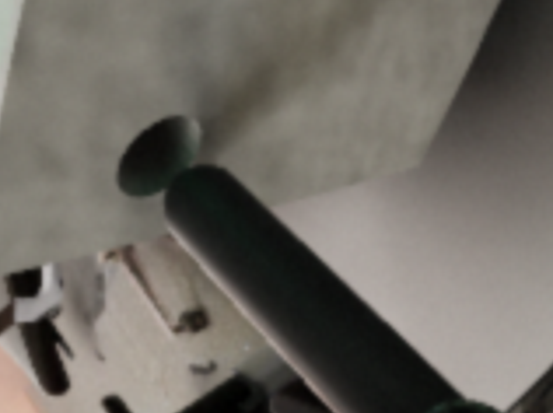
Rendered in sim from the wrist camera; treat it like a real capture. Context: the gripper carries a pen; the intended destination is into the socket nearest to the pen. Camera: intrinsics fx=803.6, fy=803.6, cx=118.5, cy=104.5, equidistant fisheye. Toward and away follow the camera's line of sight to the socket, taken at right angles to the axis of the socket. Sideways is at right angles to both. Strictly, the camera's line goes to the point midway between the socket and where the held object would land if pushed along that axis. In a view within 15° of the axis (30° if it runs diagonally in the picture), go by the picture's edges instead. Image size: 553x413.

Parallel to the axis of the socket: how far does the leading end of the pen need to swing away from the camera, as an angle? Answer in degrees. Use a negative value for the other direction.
-4
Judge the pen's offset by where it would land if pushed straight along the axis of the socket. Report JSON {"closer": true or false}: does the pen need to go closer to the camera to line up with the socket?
{"closer": true}
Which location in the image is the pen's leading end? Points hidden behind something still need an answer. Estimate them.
[189, 190]
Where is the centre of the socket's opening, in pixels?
[159, 157]
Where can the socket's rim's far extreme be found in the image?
[179, 178]
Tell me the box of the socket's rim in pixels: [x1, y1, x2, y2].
[117, 115, 200, 197]
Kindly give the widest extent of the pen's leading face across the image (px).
77 px
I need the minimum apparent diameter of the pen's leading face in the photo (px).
46 px
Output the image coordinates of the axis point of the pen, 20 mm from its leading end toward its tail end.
[303, 307]
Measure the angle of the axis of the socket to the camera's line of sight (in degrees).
54 degrees
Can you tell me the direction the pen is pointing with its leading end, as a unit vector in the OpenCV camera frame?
[-0.50, -0.50, 0.71]
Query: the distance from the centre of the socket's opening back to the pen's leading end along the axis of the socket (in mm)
2.6 mm
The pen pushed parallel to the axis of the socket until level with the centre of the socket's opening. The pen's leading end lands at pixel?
[176, 176]
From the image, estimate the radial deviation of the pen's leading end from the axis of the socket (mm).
4.8 mm
